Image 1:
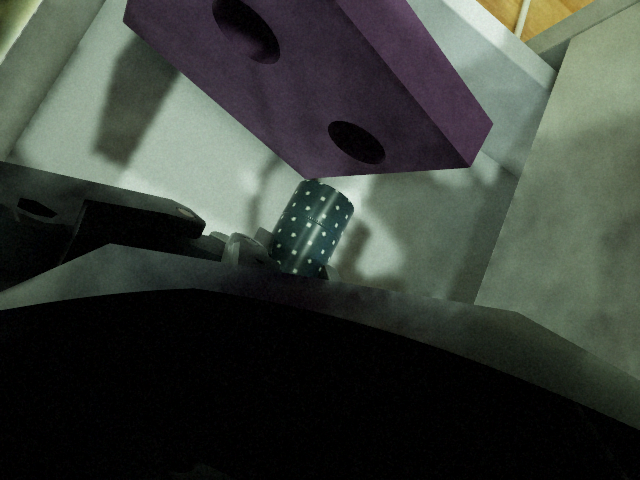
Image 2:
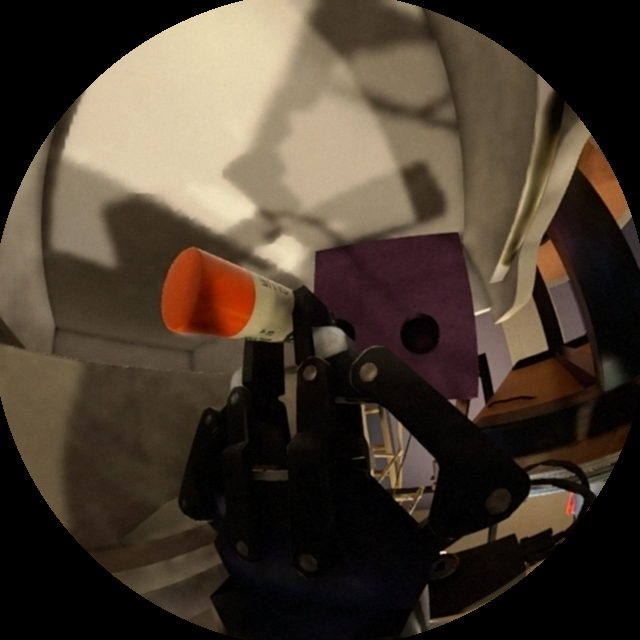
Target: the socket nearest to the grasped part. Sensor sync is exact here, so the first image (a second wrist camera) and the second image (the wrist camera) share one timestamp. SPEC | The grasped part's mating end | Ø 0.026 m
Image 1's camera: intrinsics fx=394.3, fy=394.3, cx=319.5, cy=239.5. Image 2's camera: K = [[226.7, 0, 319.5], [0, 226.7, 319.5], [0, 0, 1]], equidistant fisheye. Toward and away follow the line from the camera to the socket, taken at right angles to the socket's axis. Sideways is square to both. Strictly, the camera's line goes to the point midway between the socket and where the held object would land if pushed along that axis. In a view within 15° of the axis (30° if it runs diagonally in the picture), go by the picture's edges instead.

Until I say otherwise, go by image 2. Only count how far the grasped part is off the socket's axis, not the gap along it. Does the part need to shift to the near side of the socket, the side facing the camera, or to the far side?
near

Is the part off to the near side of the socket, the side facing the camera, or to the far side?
far

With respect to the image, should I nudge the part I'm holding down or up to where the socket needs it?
down

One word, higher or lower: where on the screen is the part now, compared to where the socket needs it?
higher

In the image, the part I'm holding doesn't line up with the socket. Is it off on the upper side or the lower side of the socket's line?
upper

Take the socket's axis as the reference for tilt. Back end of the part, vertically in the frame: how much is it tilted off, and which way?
5.4°, down
